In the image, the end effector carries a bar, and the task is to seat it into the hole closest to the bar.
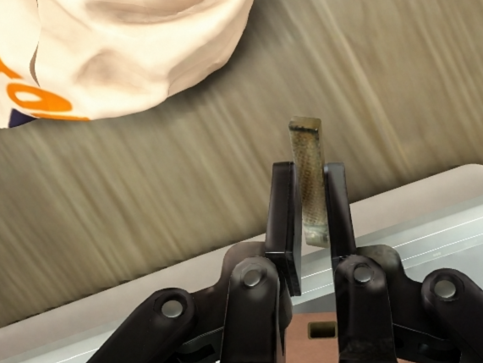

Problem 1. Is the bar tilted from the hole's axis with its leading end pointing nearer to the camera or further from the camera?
Further
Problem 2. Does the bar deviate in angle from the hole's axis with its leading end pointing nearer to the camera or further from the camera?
Further
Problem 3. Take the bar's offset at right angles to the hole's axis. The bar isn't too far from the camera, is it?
No, it isn't.
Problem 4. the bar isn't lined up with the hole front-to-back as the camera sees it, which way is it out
forward, toward the camera
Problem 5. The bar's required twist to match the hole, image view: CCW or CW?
CCW
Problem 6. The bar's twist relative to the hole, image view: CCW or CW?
CW
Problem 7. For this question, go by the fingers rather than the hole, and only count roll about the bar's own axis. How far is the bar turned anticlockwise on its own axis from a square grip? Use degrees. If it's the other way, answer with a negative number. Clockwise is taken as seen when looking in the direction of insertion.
-14
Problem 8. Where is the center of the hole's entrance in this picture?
(322,330)
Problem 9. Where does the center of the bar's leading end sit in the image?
(319,241)
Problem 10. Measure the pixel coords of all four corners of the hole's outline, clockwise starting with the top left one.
(309,323), (334,322), (335,337), (310,338)
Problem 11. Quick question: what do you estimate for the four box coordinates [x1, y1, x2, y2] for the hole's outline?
[309, 322, 335, 338]
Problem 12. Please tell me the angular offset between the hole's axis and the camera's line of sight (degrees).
32
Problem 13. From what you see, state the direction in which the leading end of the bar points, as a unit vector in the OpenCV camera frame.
[0.10, 0.75, 0.66]
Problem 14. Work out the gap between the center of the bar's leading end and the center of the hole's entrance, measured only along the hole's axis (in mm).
60
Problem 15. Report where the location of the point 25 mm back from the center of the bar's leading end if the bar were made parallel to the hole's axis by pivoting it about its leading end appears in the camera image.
(314,191)
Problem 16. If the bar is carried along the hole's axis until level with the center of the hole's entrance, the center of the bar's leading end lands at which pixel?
(326,334)
